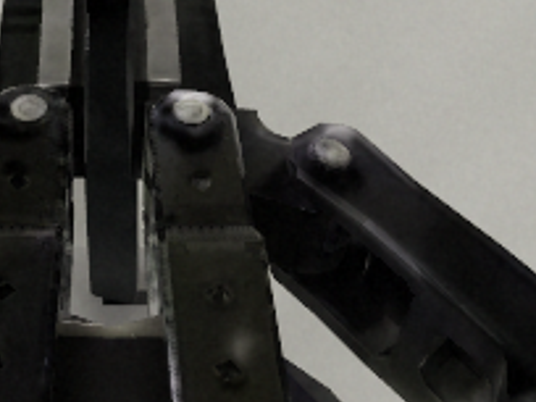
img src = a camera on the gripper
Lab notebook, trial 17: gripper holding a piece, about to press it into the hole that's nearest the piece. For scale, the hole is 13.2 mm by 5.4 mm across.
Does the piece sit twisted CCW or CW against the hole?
It sits twisted 12° CW.
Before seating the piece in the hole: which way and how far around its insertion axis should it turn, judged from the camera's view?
counterclockwise 12°
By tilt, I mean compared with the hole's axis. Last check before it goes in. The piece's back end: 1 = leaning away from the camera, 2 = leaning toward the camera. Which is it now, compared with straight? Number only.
2
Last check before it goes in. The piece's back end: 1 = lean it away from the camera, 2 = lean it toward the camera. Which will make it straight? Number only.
1
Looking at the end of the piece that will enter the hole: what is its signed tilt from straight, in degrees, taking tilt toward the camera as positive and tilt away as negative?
-10°
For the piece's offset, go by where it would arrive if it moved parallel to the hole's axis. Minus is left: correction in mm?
3.8 mm
